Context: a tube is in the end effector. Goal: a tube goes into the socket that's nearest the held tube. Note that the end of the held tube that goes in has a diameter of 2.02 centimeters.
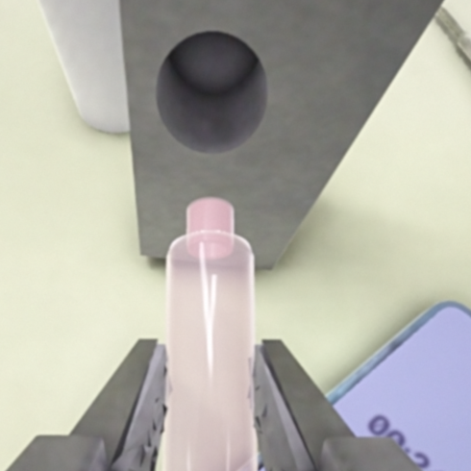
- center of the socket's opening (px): [211, 102]
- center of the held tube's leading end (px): [210, 210]
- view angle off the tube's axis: 60.2°
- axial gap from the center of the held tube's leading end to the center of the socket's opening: 1.73 cm
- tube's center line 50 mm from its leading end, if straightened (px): [202, 426]
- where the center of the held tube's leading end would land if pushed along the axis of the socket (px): [212, 153]

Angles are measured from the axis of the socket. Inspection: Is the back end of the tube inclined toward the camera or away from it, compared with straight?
The back end is inclined 12.1° away from the camera.

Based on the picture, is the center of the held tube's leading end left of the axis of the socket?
no

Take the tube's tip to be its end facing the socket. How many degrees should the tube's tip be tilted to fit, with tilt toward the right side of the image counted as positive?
2.0°

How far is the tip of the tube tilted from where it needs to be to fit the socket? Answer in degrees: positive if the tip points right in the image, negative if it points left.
-2.0°

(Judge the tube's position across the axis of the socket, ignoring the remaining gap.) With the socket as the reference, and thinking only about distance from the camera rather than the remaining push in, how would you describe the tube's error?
Further from the camera than the target

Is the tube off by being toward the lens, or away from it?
Away from the lens, 11.8 mm.
